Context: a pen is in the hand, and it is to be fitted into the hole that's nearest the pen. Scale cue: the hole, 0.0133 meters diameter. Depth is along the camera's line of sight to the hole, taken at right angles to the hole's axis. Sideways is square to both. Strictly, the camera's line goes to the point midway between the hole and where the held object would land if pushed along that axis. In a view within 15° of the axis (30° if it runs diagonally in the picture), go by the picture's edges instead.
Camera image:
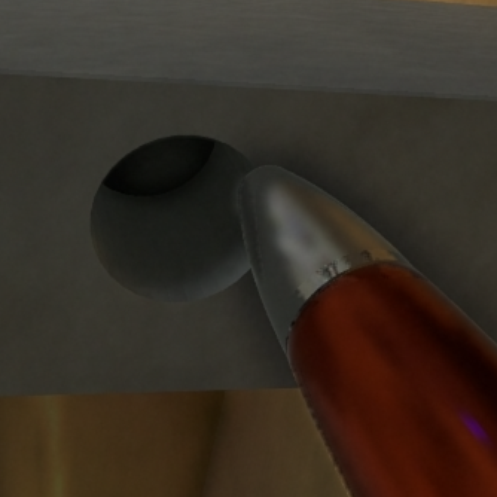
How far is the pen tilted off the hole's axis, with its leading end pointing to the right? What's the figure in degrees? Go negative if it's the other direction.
-4
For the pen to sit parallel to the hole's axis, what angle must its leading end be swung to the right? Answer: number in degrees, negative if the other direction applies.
4
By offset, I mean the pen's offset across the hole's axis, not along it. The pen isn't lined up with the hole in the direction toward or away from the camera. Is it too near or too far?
Too near
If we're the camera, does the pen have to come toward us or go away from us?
away from us
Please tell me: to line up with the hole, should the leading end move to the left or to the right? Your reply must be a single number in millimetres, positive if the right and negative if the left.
-6
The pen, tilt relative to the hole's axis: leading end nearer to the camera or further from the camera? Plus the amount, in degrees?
Nearer, 22°
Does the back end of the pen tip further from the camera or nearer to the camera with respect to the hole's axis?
Further
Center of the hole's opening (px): (182, 220)
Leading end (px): (260, 184)
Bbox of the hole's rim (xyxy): [90, 135, 270, 302]
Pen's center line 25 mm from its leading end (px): (440, 438)
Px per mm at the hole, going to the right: 13.8
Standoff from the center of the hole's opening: 3 mm
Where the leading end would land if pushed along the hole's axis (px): (252, 171)
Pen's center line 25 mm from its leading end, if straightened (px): (359, 339)
